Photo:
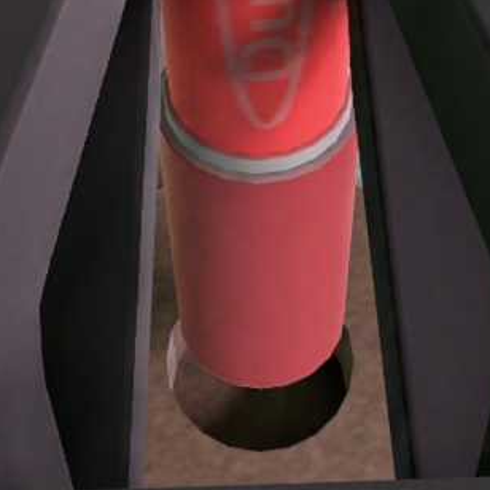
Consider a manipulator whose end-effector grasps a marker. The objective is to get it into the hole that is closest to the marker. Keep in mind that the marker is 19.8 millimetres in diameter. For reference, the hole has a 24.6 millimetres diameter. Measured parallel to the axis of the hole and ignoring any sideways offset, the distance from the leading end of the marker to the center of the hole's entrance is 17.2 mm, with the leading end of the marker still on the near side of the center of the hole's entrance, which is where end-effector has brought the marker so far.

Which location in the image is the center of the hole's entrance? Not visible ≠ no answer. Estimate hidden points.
[260, 359]
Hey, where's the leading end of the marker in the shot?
[261, 317]
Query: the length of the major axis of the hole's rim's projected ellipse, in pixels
188 px
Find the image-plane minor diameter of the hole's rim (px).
179 px
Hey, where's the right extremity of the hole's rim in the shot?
[353, 361]
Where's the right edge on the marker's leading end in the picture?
[344, 319]
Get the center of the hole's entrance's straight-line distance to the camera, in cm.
18.8 cm
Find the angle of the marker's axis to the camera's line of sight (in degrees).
29°
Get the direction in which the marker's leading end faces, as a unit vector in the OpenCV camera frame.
[0.00, 0.54, 0.84]
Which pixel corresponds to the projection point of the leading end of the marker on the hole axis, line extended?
[261, 318]
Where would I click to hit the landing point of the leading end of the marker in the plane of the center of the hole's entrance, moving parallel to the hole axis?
[260, 358]
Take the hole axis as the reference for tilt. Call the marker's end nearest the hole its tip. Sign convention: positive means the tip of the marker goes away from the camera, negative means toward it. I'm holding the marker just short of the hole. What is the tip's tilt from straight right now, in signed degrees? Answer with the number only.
-10
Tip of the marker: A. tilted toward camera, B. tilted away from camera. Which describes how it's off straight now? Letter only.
A
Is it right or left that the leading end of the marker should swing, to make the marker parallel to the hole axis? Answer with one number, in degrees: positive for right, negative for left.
-1
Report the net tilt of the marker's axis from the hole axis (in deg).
10°
